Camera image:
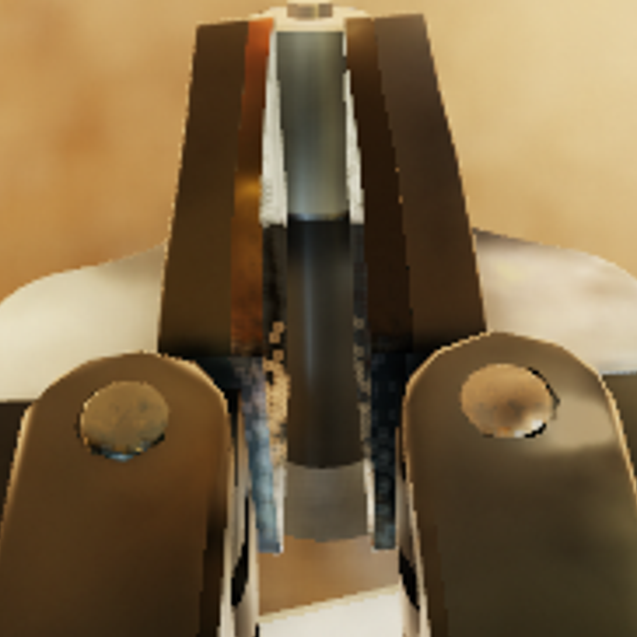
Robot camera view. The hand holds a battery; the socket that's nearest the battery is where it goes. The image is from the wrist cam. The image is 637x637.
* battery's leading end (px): (325, 446)
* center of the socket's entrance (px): (331, 493)
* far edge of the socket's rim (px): (329, 449)
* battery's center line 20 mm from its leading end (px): (319, 260)
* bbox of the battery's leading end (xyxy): [271, 417, 378, 476]
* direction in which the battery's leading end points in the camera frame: [0.04, 0.87, 0.48]
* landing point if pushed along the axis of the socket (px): (326, 477)
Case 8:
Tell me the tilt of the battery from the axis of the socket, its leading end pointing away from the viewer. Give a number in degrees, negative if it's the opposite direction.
0
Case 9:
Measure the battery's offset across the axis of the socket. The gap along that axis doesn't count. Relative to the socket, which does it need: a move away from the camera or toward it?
toward
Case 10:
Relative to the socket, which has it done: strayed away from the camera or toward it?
away
